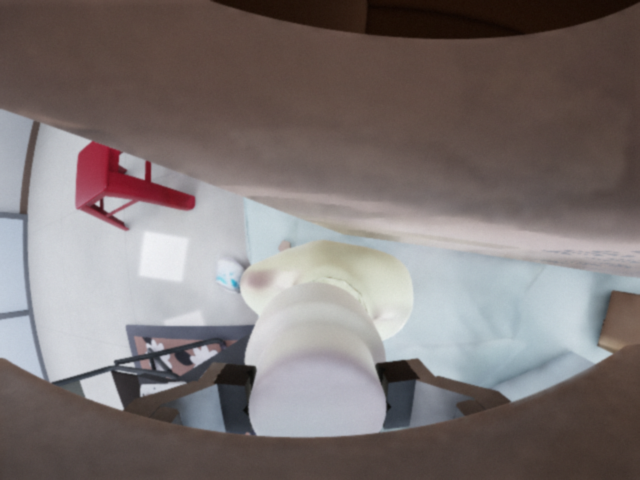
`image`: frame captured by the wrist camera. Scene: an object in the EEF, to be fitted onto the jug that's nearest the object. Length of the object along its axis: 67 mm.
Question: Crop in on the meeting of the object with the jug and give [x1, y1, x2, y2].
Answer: [200, 220, 430, 450]
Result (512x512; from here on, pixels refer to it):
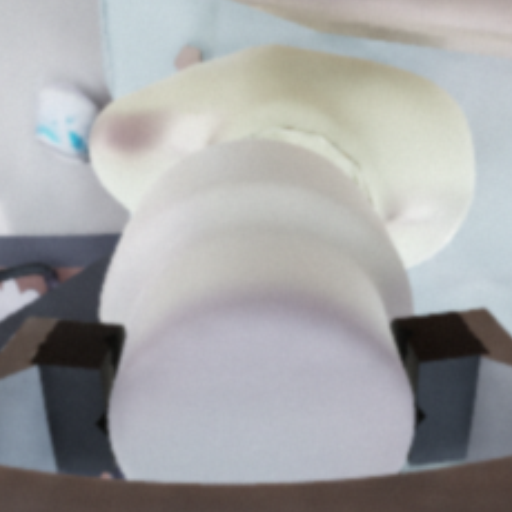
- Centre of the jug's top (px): [282, 215]
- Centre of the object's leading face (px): [254, 262]
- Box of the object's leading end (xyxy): [127, 137, 381, 371]
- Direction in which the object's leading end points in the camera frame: [-0.03, 0.00, 1.00]
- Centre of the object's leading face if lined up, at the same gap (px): [251, 258]
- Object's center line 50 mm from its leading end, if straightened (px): [181, 362]
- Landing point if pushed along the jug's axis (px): [285, 219]

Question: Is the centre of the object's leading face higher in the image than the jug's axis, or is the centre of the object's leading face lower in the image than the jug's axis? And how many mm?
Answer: Lower, 1.0 mm

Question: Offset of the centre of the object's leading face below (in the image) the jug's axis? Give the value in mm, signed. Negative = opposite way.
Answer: 1.0

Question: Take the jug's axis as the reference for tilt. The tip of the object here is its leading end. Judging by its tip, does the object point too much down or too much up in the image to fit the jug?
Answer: up

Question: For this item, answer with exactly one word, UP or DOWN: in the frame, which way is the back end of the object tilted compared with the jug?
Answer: DOWN

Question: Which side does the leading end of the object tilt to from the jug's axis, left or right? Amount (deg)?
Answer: Left, 13 degrees

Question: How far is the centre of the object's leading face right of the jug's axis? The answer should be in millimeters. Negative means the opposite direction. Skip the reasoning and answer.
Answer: 0.6
